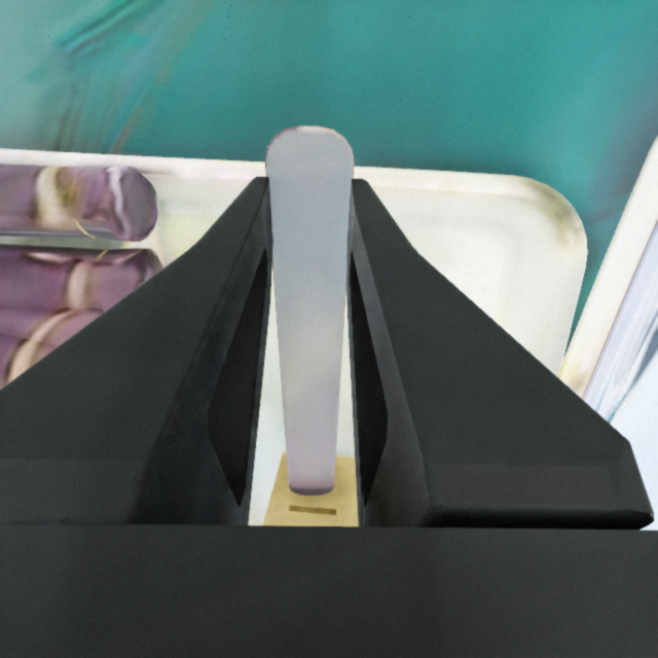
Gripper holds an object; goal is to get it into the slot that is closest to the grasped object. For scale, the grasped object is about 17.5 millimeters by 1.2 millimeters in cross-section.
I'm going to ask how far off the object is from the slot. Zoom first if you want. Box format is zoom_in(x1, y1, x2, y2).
zoom_in(250, 370, 420, 540)
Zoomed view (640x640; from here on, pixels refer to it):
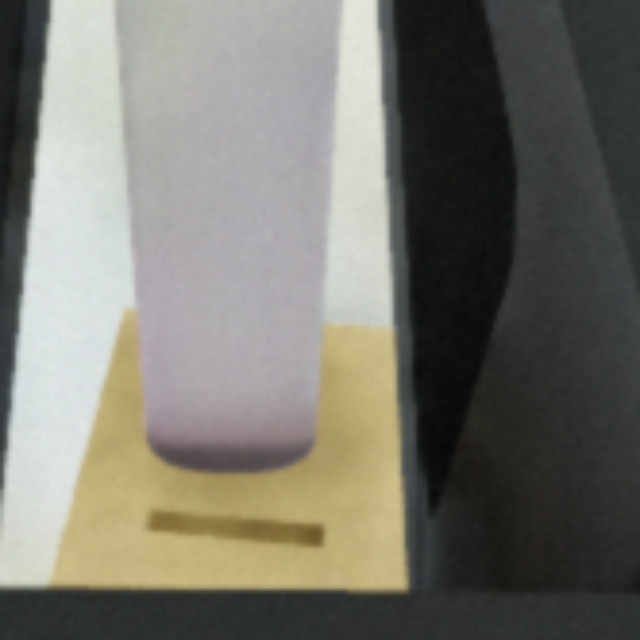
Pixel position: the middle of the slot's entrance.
(234, 528)
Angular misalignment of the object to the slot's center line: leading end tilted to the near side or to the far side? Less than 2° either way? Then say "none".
far side
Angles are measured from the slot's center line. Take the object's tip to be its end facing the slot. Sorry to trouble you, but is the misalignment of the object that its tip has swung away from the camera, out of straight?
Yes
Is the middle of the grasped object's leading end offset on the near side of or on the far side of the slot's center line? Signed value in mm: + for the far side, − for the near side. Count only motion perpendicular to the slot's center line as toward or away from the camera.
5.7
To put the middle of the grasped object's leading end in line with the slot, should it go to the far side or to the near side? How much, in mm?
near side, 5.7 mm
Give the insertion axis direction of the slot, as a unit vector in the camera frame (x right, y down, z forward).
[0.07, 0.79, 0.61]
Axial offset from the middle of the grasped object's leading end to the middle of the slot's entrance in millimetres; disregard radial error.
1.9 mm
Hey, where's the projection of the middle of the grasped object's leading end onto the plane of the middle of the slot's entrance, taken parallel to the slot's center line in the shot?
(232, 479)
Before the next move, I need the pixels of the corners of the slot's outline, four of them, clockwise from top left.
(148, 509), (325, 525), (322, 547), (143, 530)
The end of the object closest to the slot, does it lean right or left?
It leans left.
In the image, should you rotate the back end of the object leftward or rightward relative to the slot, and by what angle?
Leftward, 3.8°
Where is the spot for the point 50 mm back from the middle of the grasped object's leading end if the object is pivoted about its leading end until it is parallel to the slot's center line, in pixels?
(180, 133)
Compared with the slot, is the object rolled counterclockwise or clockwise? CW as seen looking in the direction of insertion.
counterclockwise
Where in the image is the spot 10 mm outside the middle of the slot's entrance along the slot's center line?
(225, 470)
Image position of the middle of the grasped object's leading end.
(231, 468)
